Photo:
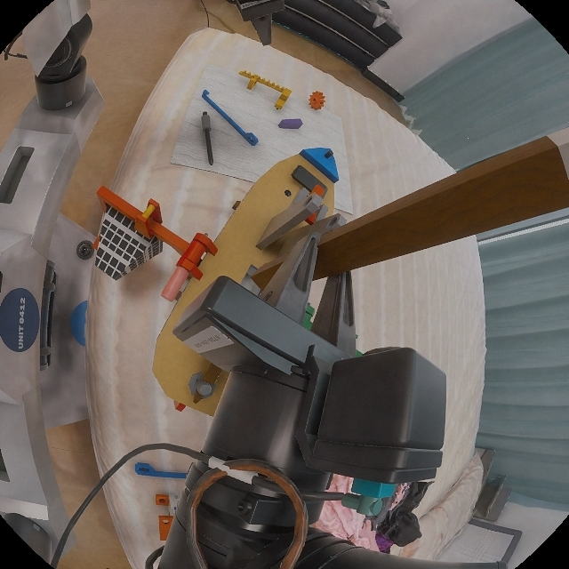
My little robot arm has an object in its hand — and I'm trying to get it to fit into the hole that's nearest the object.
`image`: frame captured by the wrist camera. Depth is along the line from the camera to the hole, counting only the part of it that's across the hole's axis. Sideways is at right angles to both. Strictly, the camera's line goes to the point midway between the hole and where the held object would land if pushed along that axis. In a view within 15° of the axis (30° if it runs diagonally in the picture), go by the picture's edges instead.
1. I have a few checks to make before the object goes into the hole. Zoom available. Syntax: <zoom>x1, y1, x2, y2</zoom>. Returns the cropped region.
<zoom>220, 230, 320, 330</zoom>
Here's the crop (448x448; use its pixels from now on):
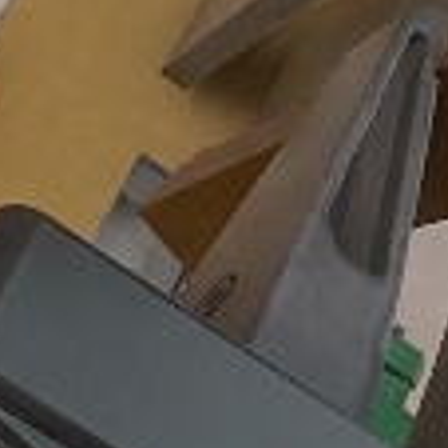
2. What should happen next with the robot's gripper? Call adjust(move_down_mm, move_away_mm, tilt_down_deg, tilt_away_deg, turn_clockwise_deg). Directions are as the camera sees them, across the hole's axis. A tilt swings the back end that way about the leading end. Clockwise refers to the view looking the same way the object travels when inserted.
adjust(-0.4, 0.5, 0, -1, -16)
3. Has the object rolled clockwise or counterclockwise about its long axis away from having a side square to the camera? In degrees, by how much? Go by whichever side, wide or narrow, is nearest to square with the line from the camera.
counterclockwise, 21.8°
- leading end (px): (198, 217)
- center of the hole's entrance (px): (153, 234)
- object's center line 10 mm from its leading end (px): (219, 209)
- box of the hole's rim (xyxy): [80, 152, 222, 318]
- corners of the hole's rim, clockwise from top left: (141, 152), (222, 207), (165, 318), (80, 264)
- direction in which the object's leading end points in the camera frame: [-0.50, 0.16, 0.85]
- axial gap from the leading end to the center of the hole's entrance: 26.6 mm
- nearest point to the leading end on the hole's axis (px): (199, 215)
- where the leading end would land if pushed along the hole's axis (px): (152, 237)
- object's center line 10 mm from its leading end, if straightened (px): (218, 209)
